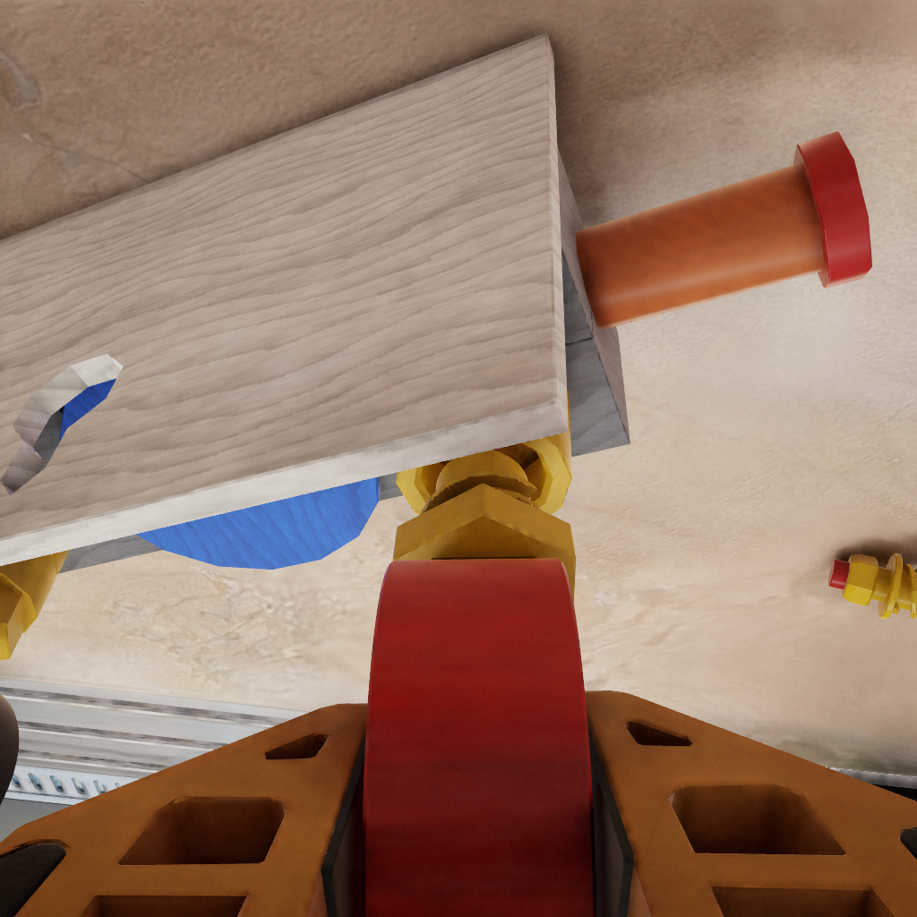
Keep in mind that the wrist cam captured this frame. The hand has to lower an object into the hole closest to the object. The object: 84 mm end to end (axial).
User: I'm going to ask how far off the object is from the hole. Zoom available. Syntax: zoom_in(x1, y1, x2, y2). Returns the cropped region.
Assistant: zoom_in(200, 260, 750, 810)
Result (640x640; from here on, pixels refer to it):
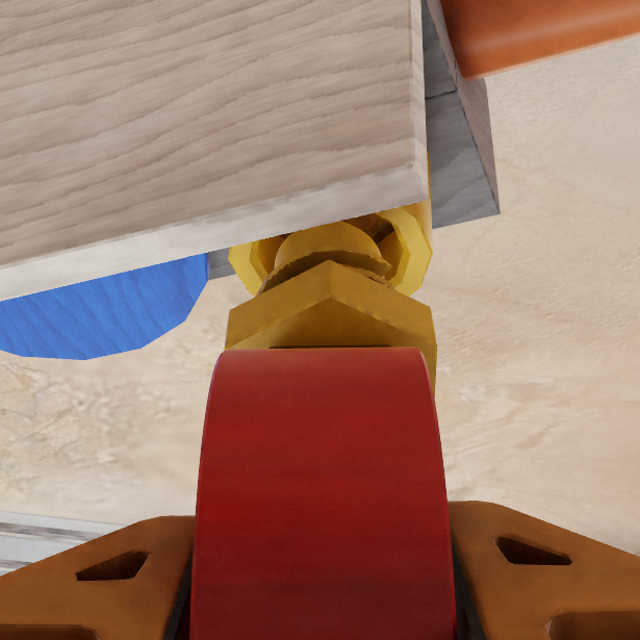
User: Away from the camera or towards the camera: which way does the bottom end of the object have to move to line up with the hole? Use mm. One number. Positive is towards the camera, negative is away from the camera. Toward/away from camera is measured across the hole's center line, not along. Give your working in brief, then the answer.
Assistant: Leading end at (328, 260), hole at (329, 257)
Gap along the axis ≈ 4.2 mm
Pushed straight in, it lands at (329, 239)
Its miss has a component of 18.3 px towards the camera
Scale that way ≈ 4.82 px/mm
Offset = 18.3 / 4.82 = 3.8 mm
So: -3.8
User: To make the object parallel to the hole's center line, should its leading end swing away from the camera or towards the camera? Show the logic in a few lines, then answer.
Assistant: If it were straight, the object would be seen about 47° from end-on
It's seen about 32° from end-on
Its rear end leans 47 - 32 = 15° towards the camera, so its leading end points away from the camera
So: towards
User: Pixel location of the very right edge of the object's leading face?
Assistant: (380, 262)
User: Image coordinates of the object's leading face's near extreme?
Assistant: (330, 215)
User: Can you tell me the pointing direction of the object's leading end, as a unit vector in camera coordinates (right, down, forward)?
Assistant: [0.01, -0.51, 0.86]
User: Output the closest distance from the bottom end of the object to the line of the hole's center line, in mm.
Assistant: 3.8
